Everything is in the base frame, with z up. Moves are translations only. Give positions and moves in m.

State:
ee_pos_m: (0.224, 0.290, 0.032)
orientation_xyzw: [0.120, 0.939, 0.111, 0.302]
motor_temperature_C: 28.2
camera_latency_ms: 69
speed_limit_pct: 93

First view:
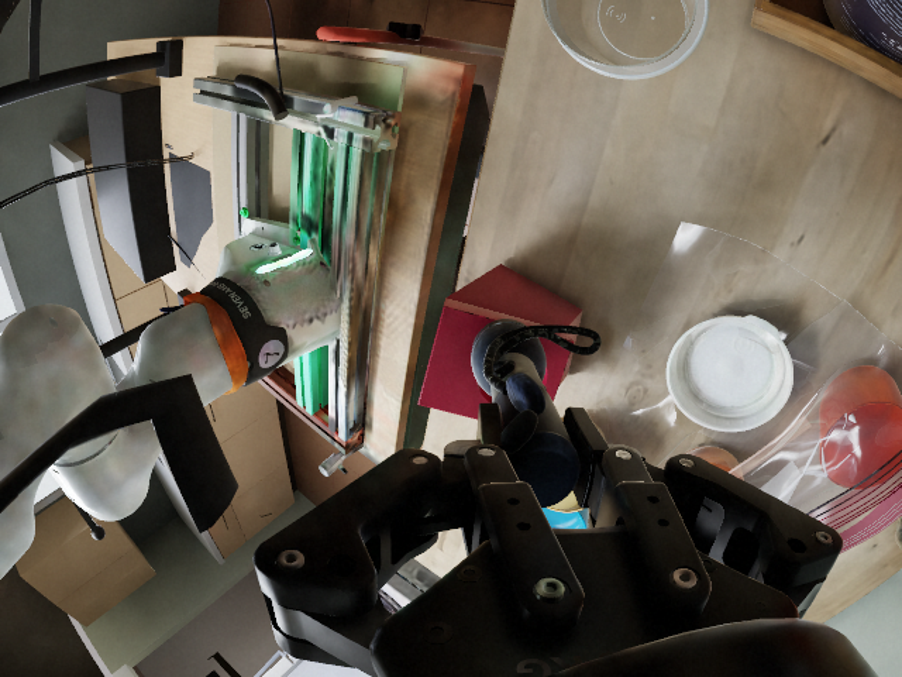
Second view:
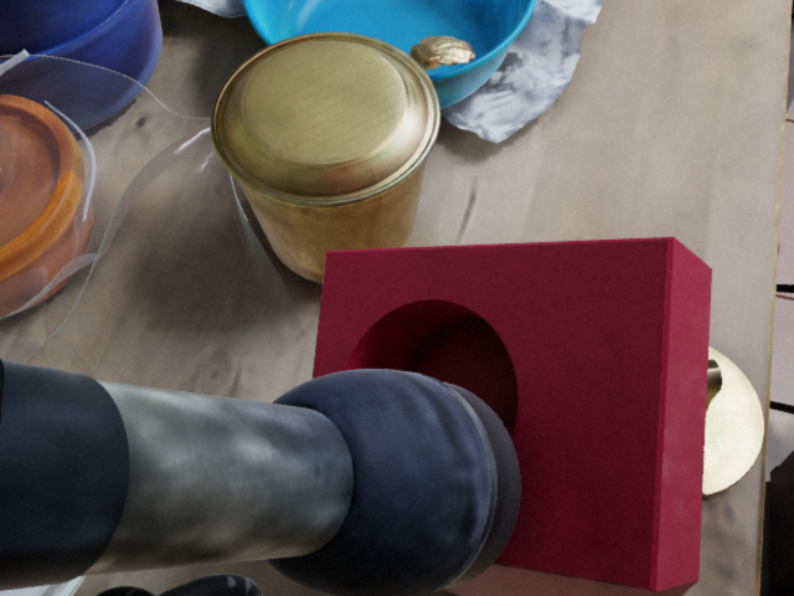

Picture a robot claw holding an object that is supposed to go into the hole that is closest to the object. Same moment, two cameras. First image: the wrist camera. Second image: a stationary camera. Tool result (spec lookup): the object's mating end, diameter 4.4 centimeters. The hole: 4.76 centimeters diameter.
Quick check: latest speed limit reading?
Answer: 93%
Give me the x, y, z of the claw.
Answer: (0.224, 0.290, 0.032)
